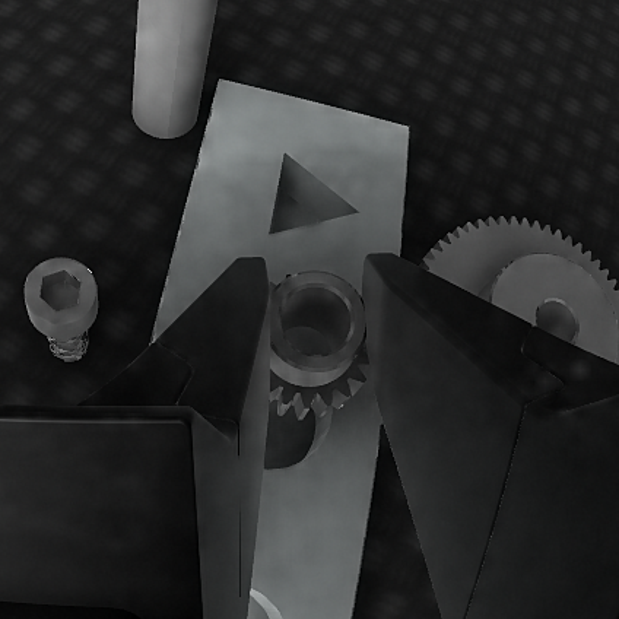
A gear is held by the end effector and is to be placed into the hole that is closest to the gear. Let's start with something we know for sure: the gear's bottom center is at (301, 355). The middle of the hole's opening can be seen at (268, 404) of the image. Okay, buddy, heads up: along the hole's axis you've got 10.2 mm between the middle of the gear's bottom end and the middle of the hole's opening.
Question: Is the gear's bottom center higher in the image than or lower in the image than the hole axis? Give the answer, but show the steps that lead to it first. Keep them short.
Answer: Bottom at (301, 355), hole at (268, 404)
Gap along the axis ≈ 10.2 mm
Pushed straight in, it lands at (289, 372)
Its miss has a component of 32.4 px up in the image
Scale that way ≈ 5.25 px/mm
Offset = 32.4 / 5.25 = 6.2 mm
So: higher

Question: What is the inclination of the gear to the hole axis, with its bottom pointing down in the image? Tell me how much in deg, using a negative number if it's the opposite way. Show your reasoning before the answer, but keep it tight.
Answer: Bottom at (301, 355)
20 mm back along its center line: (316, 320)
If it were straight, that would be at (332, 311)
The difference has a component of 8.9 px down in the image
At about 6.34 px/mm, that's 8.9 / 6.34 = 1.4 mm
Its rear end leans asin(1.4 / 20) = 4° that way, so its bottom points up in the image
So: -4

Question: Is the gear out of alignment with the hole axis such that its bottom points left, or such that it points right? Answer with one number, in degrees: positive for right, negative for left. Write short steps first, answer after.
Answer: Bottom at (301, 355)
20 mm back along its center line: (316, 320)
If it were straight, that would be at (332, 311)
The difference has a component of 17.0 px left
At about 6.57 px/mm, that's 17.0 / 6.57 = 2.6 mm
Its rear end leans asin(2.6 / 20) = 7° that way, so its bottom points right
So: +7
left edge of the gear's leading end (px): (236, 355)
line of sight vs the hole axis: 18 degrees
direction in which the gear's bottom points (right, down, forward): [0.01, 0.42, 0.91]
